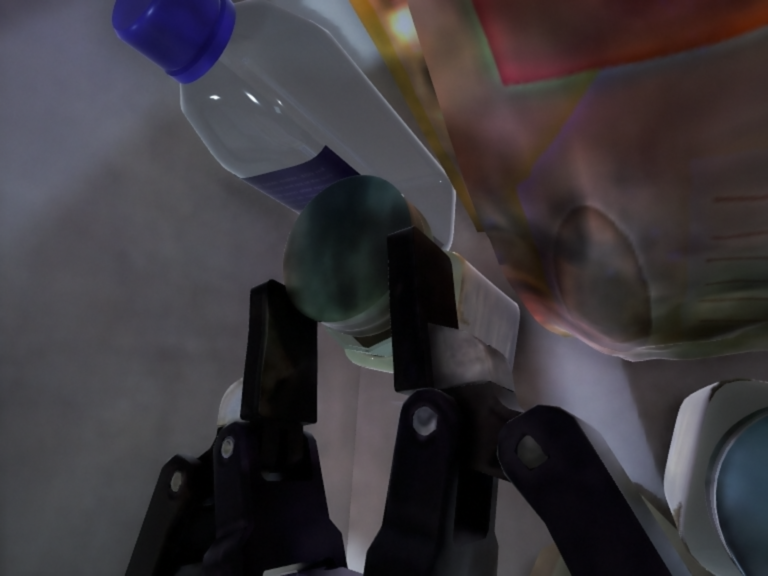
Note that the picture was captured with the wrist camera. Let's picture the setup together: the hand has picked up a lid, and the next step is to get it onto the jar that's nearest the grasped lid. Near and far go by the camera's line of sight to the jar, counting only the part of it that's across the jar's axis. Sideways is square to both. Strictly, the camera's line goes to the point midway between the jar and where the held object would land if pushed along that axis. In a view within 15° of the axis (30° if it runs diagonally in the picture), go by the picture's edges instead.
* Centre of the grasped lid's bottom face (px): x=368, y=264
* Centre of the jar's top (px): x=366, y=293
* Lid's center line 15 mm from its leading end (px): x=341, y=246
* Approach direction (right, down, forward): [0.51, 0.25, 0.82]
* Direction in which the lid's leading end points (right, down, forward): [0.49, 0.30, 0.82]
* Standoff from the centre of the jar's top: 10.3 mm
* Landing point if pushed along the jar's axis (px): x=386, y=273
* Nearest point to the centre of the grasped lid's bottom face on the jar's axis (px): x=348, y=285
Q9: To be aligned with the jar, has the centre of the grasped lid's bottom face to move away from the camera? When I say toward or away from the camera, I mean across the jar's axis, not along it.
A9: Yes
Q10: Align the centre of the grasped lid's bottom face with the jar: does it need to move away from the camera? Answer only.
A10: Yes
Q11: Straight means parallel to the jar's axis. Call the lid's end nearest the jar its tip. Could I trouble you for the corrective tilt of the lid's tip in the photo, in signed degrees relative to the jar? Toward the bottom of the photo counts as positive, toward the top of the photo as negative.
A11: -3°
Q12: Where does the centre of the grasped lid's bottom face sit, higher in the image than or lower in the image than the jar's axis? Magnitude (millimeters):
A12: Higher, 8.7 mm
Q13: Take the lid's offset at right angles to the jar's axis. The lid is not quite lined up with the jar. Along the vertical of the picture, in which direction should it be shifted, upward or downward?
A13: Downward
